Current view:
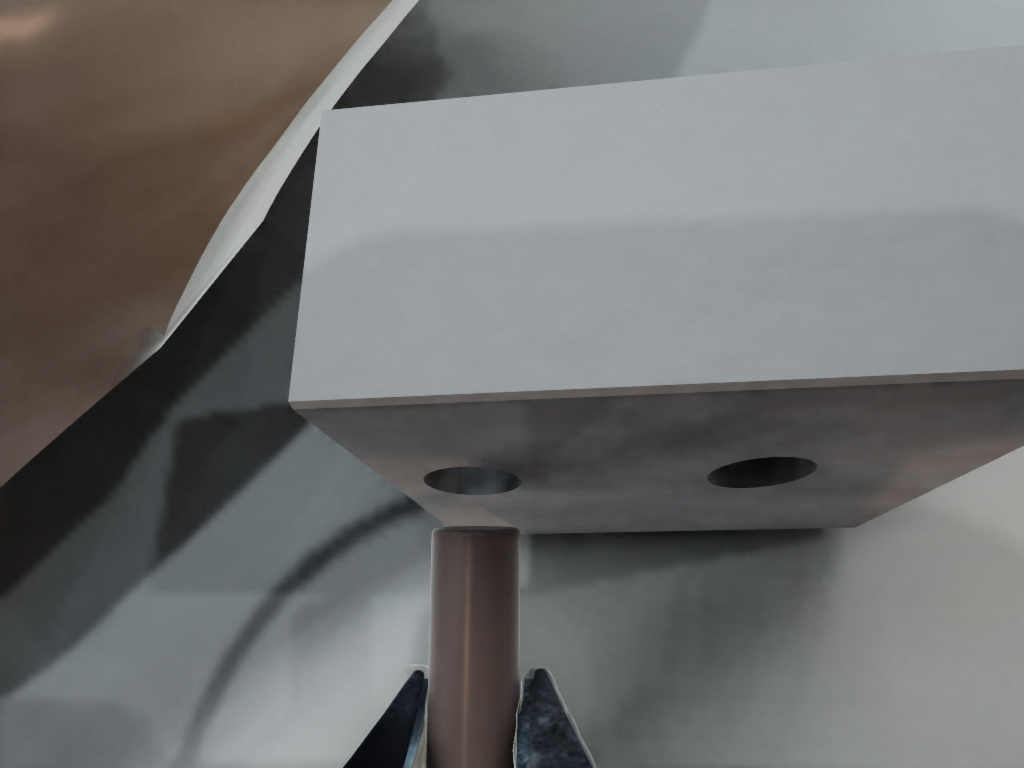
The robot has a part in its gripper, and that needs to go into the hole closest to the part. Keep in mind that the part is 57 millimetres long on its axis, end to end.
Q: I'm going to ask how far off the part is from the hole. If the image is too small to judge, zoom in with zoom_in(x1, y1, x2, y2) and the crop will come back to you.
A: zoom_in(250, 310, 690, 750)
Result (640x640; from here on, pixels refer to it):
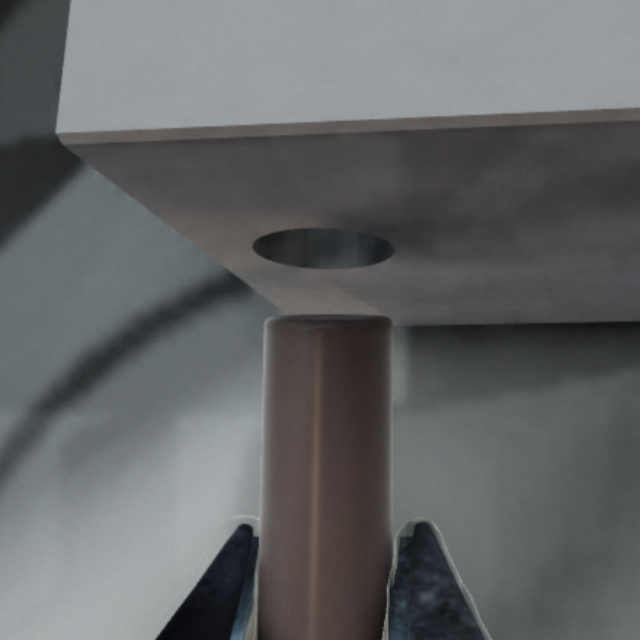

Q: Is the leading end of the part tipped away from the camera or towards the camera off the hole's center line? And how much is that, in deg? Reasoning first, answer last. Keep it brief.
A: If it were straight, the part would be seen about 81° from end-on
It's seen about 92° from end-on
Its tail end leans 92 - 81 = 11° away from the camera, so its leading end points towards the camera
So: towards, 11 degrees

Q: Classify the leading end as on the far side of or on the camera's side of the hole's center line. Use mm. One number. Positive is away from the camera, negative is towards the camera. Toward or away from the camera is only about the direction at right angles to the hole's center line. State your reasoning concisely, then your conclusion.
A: Leading end at [329, 316], hole at [324, 250]
Gap along the axis ≈ 6.8 mm
Pushed straight in, it lands at [330, 245]
Its miss has a component of 4.9 px towards the camera
Scale that way ≈ 2.27 px/mm
Offset = 4.9 / 2.27 = 2.2 mm
So: -2.2
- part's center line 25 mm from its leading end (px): [326, 599]
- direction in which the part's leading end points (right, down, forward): [0.00, -0.99, 0.16]
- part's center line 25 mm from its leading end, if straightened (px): [324, 611]
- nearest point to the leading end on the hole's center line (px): [322, 320]
